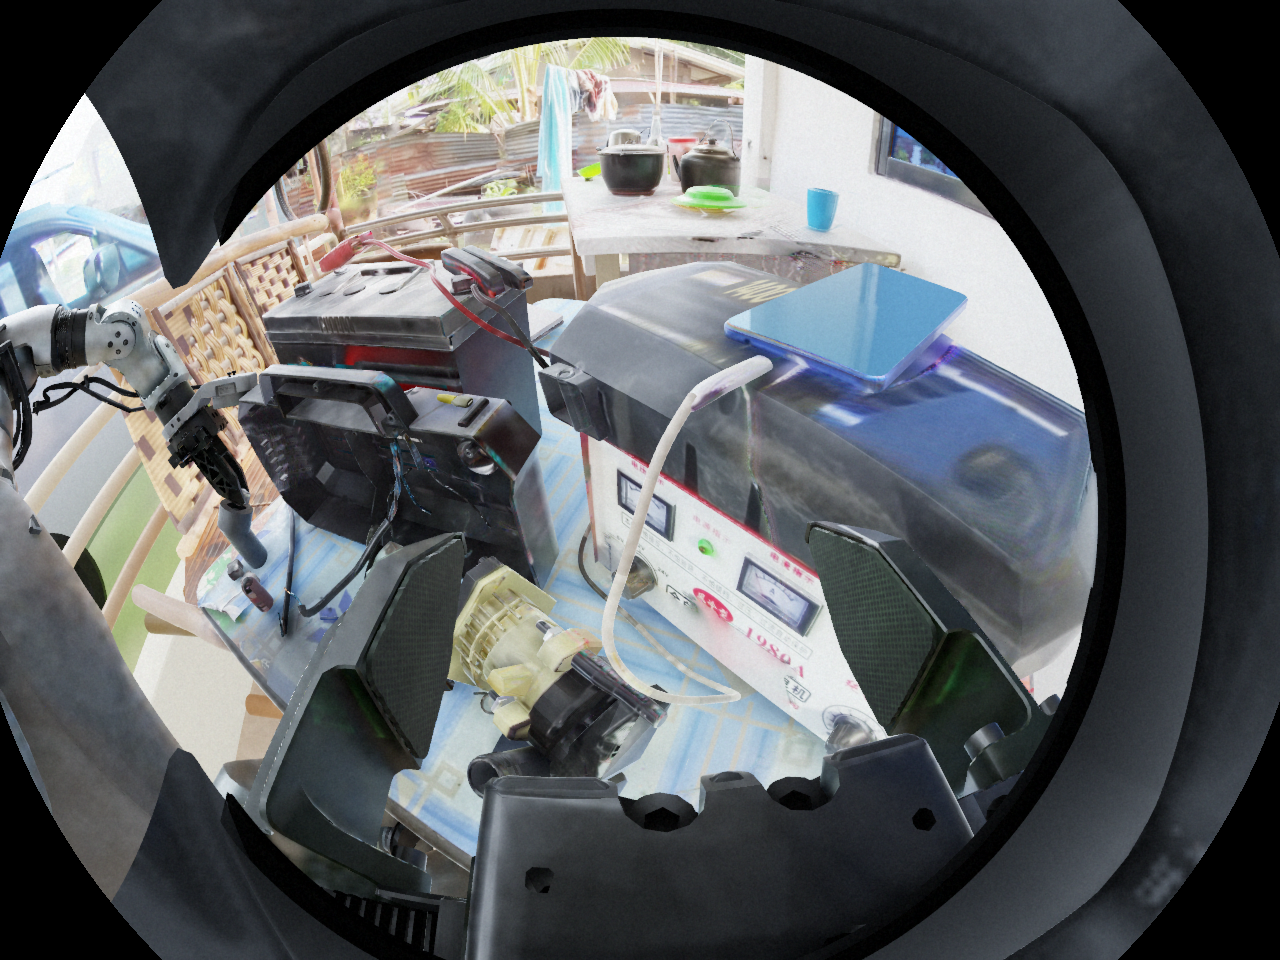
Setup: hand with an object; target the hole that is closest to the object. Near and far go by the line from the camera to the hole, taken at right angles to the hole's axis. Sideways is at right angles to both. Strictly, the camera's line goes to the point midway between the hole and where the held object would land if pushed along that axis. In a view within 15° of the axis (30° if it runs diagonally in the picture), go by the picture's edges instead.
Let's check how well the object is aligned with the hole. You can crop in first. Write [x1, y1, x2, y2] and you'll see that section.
[190, 440, 290, 540]
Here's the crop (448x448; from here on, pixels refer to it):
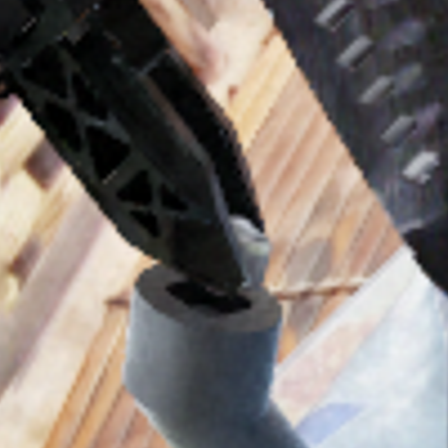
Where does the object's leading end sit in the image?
[220, 277]
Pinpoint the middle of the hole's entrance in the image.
[209, 296]
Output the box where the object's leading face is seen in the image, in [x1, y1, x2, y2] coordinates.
[172, 256, 268, 298]
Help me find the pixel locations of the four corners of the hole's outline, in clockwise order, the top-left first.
[158, 286], [209, 274], [259, 306], [208, 319]
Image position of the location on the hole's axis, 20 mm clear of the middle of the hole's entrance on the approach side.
[221, 217]
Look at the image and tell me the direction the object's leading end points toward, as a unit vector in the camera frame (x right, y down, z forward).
[-0.43, 0.90, 0.04]
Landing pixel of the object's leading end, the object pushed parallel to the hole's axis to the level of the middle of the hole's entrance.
[217, 295]
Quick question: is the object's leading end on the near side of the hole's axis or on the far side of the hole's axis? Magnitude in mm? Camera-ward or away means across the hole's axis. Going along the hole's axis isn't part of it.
Hard to tell from this view: probably between 2.0 mm to the near side and 10.0 mm to the far side. A closer look or another angle would help.
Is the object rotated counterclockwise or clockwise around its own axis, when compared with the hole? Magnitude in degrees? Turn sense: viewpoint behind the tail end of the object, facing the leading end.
Hard to tell from this view: probably between 19° clockwise and 10° counterclockwise. A closer look or another angle would help.
